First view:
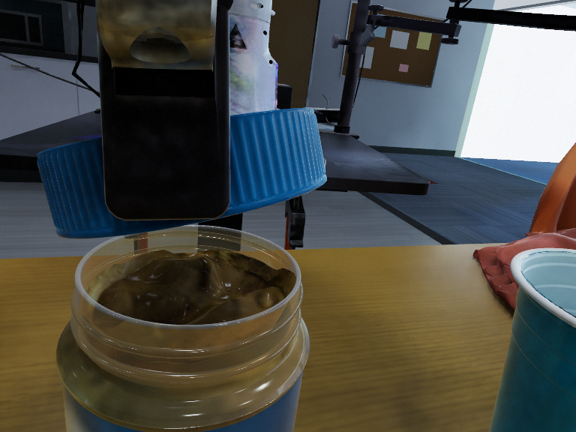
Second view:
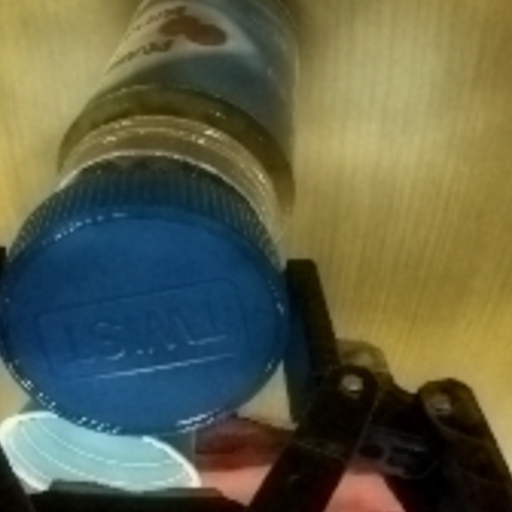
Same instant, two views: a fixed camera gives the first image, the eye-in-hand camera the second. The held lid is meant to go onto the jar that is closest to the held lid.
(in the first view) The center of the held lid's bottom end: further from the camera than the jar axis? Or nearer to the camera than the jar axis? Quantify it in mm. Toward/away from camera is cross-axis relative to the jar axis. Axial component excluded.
further, 0.6 mm

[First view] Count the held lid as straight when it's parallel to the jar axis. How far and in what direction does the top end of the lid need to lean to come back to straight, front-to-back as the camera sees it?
11.0° toward the camera

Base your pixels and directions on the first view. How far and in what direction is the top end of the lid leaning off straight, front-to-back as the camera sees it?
11.0° away from the camera

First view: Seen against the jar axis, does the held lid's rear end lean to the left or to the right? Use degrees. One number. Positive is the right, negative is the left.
-14.5

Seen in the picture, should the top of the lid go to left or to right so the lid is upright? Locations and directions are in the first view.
right

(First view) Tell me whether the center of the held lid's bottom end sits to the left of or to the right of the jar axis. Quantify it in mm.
right, 0.6 mm
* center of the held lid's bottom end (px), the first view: (200, 200)
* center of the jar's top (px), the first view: (195, 263)
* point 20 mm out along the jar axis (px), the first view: (198, 199)
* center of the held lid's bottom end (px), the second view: (142, 292)
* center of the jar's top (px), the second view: (156, 241)
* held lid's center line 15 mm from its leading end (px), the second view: (141, 325)
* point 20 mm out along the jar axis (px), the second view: (140, 292)
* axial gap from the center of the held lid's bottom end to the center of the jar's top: 19.4 mm
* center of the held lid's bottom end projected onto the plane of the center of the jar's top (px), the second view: (158, 243)
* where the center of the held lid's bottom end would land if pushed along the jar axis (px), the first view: (197, 262)

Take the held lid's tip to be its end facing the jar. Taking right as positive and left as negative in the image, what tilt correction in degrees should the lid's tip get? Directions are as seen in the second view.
8.3°
